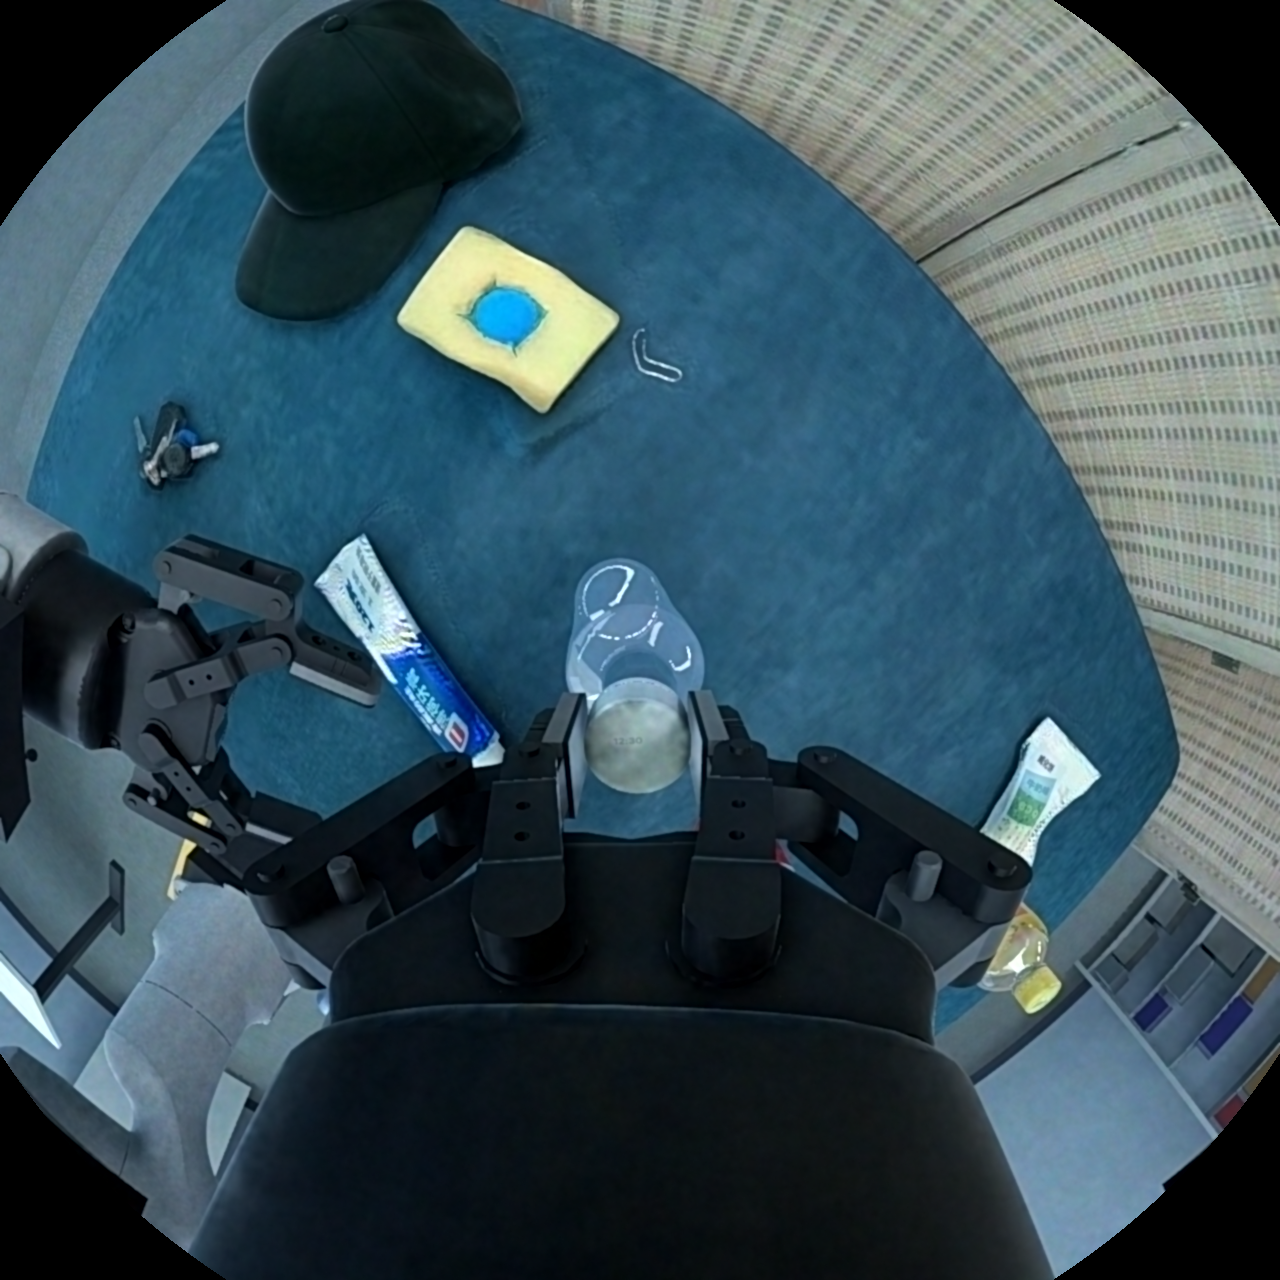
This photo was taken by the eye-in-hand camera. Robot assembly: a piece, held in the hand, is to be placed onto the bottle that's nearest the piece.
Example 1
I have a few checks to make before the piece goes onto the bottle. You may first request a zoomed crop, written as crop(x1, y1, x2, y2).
crop(500, 600, 700, 800)
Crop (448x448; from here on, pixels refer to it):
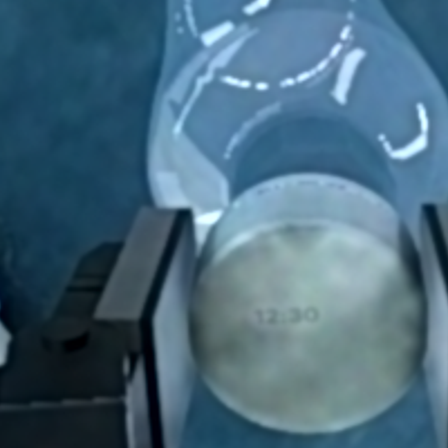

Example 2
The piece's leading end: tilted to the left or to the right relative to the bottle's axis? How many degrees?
Right, 5°

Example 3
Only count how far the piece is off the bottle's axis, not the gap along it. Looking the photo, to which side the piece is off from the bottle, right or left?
Left

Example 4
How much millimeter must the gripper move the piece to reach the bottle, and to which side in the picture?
2.6 mm to the right

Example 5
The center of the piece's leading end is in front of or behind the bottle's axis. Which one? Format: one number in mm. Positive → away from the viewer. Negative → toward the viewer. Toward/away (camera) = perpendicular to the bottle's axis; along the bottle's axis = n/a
1.8

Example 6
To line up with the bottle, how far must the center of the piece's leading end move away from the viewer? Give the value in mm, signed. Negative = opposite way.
-1.8
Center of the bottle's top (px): [316, 219]
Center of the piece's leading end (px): [309, 276]
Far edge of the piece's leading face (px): [327, 371]
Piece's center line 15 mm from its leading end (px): [307, 327]
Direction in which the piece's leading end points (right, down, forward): [0.01, -0.29, 0.96]
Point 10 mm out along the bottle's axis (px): [322, 245]
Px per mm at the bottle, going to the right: 6.5
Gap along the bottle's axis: 15.8 mm
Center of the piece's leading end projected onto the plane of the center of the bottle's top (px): [302, 233]
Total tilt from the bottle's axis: 5°
